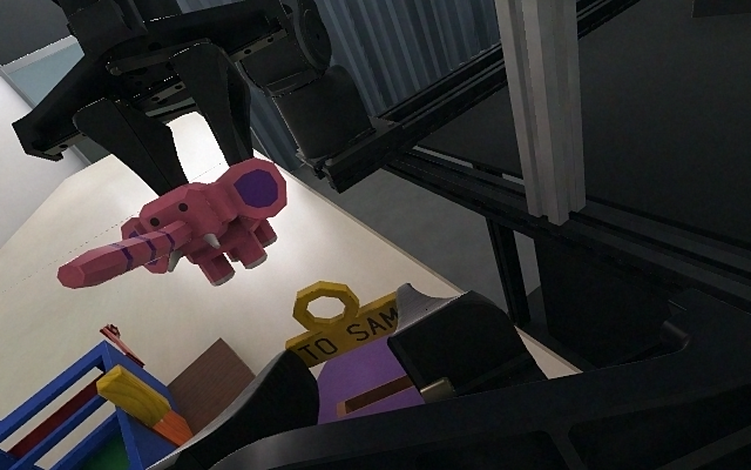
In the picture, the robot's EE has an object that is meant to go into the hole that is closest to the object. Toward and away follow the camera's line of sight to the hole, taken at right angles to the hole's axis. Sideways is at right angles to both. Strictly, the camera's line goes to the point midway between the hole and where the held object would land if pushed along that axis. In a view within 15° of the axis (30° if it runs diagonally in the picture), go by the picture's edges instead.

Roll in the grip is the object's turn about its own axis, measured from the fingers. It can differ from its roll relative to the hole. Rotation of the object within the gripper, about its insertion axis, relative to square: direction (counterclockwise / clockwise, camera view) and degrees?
clockwise, 7.1°
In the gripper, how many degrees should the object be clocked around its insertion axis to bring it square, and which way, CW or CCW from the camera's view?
7.1° CCW
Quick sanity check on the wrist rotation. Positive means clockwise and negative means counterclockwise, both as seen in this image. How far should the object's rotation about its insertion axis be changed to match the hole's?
-5.9°
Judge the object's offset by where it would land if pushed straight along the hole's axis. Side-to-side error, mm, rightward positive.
-3.6 mm
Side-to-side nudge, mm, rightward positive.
3.6 mm
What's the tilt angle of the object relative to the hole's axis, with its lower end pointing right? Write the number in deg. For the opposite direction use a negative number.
6.9
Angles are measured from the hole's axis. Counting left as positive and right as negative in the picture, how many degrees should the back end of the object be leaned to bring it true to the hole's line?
-6.9°
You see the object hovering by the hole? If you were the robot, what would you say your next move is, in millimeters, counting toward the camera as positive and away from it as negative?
+6.4 mm
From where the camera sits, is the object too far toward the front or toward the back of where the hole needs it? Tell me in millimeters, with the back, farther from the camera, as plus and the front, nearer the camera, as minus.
+6.4 mm
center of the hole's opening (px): (398, 384)
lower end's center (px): (360, 342)
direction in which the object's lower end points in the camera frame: [0.47, 0.67, 0.57]
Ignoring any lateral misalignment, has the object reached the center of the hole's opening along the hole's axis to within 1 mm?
no
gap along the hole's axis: 2.83 cm
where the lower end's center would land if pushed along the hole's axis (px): (385, 379)
